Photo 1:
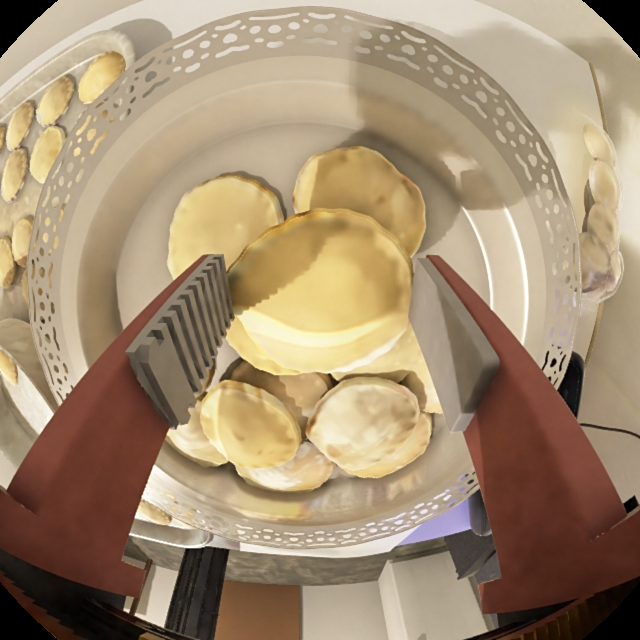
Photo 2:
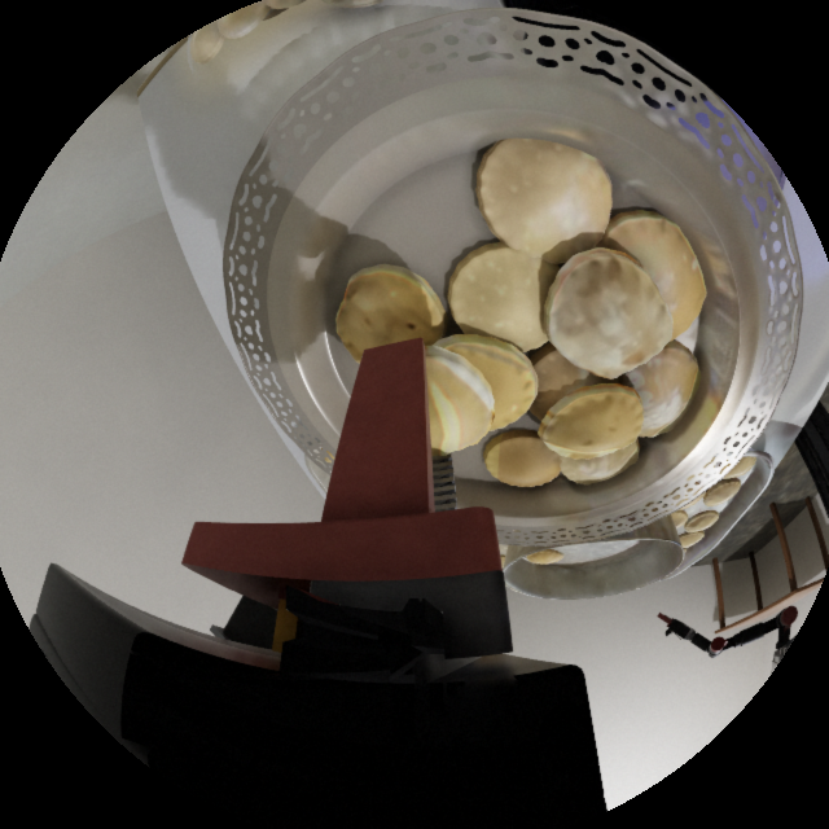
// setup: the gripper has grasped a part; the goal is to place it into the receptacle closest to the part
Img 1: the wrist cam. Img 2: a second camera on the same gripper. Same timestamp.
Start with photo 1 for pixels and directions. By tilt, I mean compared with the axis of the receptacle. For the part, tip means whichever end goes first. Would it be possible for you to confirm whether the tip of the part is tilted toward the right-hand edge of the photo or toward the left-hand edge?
It is tilted toward the right-hand edge.
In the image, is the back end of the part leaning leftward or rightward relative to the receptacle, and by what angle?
Leftward, 4°
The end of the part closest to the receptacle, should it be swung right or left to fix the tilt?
It should be swung left.
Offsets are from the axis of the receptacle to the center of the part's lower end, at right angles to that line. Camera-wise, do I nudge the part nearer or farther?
farther
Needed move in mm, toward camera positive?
-22 mm
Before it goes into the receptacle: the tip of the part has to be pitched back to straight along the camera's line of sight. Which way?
Away from the lens
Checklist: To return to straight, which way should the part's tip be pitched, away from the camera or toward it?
The tip should be pitched 5° away from the camera.
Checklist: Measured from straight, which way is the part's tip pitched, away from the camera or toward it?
The tip is pitched 5° toward the camera.
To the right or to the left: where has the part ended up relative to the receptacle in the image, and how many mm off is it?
To the right, 6 mm
